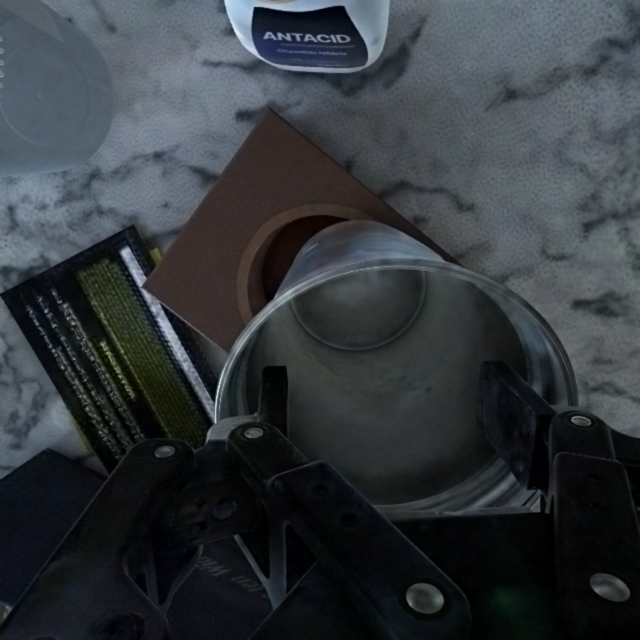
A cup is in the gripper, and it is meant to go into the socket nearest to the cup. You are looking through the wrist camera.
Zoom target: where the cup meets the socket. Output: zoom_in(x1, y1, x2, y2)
zoom_in(130, 140, 510, 520)
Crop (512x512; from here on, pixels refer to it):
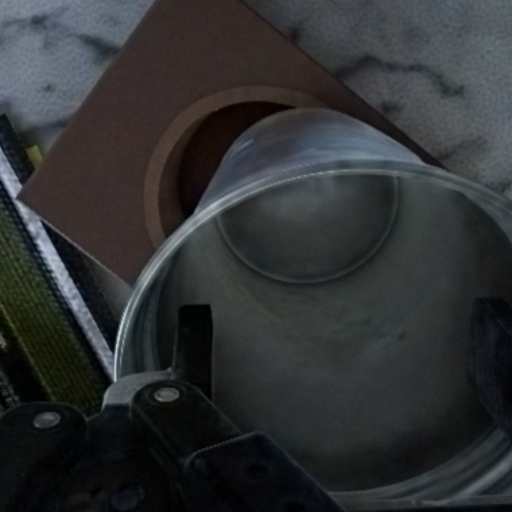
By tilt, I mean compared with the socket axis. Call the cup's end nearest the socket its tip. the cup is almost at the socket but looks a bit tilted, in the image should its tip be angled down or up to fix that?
its tip should be angled down.
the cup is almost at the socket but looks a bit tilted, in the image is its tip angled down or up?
its tip is angled up.
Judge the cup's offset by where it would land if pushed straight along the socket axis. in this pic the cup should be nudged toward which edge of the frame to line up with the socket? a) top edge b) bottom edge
b
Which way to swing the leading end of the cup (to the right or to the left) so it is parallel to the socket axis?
Right
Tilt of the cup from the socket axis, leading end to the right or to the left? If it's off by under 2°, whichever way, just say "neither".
Left
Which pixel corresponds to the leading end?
(307, 196)
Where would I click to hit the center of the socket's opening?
(259, 204)
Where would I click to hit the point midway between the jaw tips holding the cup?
(337, 329)
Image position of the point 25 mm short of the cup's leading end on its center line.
(314, 221)
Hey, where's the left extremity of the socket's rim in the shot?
(157, 202)
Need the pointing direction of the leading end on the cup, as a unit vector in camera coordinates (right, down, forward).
[-0.02, -0.39, 0.92]
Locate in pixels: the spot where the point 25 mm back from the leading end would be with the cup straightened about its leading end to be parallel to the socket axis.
(306, 209)
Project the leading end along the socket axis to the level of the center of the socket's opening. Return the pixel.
(307, 192)
